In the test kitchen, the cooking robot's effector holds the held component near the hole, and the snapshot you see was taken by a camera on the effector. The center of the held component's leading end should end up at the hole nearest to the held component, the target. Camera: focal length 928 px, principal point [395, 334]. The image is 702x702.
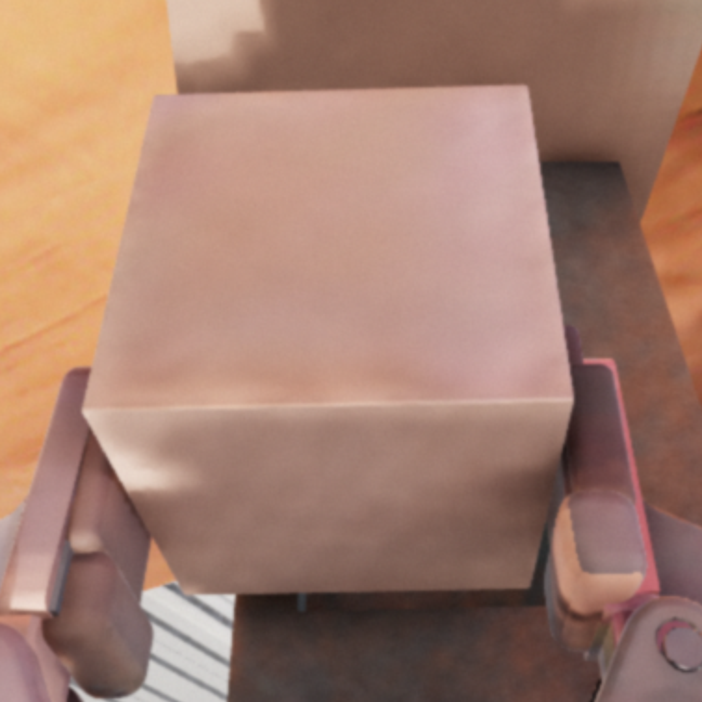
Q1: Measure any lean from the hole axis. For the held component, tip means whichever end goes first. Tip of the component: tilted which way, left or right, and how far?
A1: 3° to the right
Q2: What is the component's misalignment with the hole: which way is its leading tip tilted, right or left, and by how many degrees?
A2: Right, 3 degrees
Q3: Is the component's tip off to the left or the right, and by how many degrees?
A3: The right, 3°
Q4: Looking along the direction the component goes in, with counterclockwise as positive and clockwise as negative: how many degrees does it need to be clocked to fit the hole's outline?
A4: 2°
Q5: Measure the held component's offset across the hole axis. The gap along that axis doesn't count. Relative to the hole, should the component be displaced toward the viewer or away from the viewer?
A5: Away from the viewer
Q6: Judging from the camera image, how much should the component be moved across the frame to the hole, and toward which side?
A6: 19.0 mm toward the right
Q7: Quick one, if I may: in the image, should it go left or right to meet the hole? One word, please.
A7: right
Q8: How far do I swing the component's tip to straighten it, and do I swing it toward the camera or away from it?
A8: 6°, toward the camera
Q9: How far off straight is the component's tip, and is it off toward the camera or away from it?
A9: 6°, away from the camera
